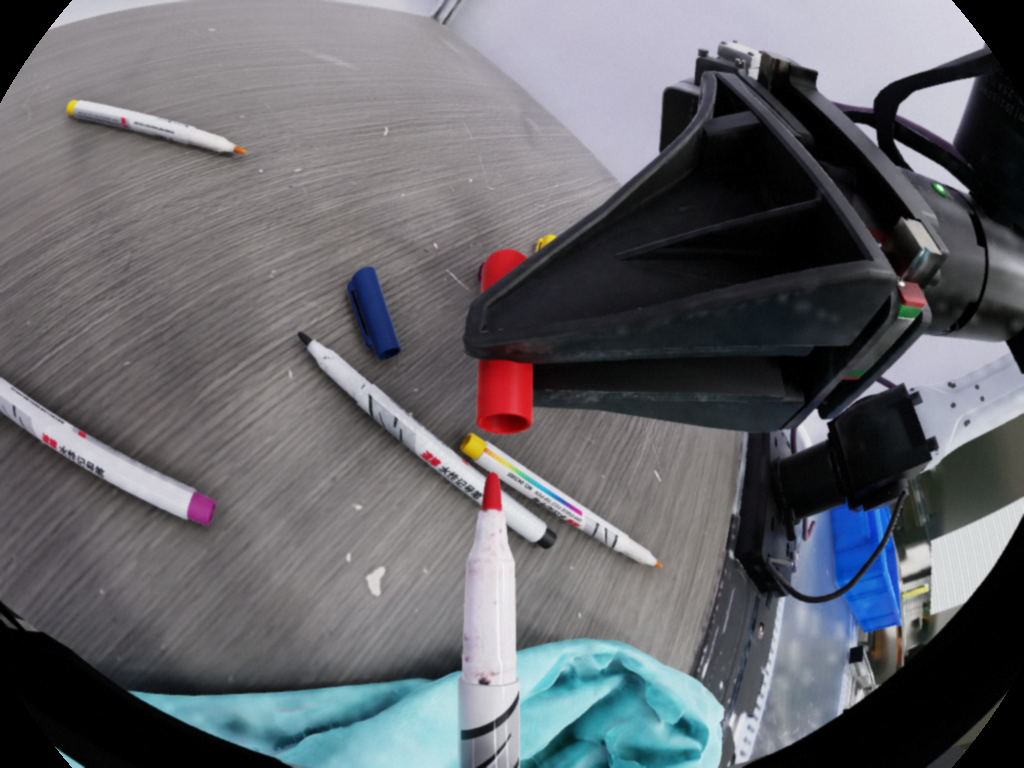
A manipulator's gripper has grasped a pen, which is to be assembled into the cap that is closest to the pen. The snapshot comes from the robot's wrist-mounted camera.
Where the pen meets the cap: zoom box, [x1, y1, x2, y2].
[350, 320, 690, 660]
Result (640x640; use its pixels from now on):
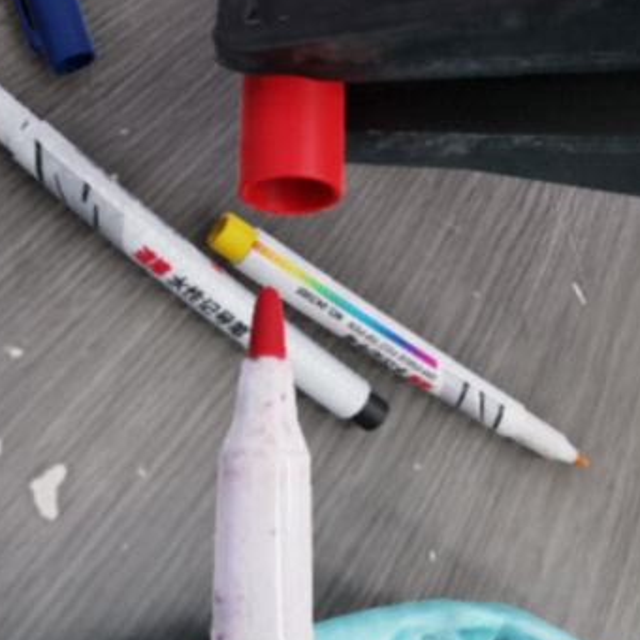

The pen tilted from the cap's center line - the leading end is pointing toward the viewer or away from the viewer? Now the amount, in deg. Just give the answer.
Away, 0.2°

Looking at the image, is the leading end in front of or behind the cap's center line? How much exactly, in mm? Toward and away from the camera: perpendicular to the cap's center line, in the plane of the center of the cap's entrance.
In front, 2.2 mm

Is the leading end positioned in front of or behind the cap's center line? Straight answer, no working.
In front

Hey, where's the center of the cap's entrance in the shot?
(290, 196)

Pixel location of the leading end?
(268, 287)

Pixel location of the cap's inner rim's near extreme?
(291, 178)

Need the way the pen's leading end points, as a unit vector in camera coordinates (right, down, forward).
[0.01, -0.88, 0.48]

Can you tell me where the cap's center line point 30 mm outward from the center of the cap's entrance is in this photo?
(285, 500)

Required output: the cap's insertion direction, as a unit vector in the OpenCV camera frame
[0.01, -0.88, 0.48]

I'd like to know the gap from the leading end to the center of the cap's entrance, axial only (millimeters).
10.2 mm

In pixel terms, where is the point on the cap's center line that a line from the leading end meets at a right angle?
(288, 293)

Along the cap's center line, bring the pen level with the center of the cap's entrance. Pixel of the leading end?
(271, 187)
